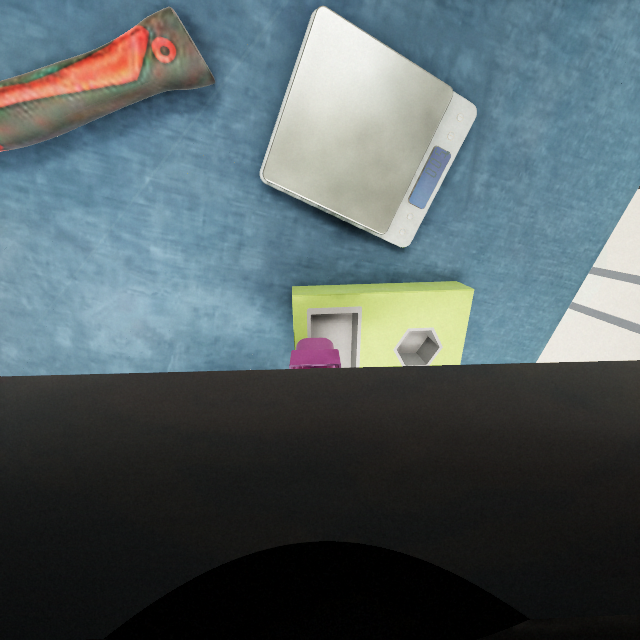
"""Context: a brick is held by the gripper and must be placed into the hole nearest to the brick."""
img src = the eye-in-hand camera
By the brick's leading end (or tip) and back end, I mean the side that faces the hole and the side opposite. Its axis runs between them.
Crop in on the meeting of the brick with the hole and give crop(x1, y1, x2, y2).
crop(230, 260, 420, 450)
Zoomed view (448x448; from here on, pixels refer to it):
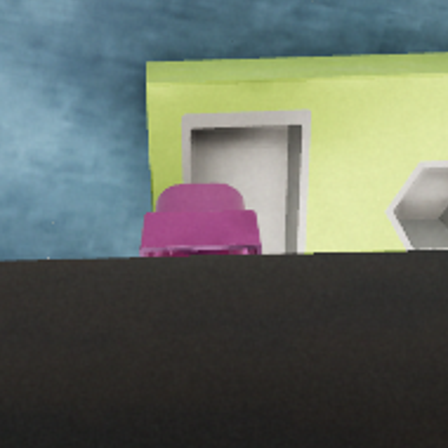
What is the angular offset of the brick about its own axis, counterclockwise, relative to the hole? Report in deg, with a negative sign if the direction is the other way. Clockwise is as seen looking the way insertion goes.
0
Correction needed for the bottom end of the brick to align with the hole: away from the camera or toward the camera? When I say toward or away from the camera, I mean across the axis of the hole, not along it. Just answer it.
Toward
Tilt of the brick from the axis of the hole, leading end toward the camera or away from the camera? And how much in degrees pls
2 degrees toward
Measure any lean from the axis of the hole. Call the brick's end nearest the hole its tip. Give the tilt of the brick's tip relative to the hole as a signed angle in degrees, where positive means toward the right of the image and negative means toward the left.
+4°
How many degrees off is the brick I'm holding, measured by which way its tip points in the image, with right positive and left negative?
4°
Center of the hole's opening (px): (245, 218)
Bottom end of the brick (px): (201, 264)
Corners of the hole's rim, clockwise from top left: (189, 128), (302, 124), (295, 298), (193, 305)
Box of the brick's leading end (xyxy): [154, 181, 245, 338]
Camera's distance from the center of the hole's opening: 23.8 cm
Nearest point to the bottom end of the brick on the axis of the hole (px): (253, 244)
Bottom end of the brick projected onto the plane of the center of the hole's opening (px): (197, 236)
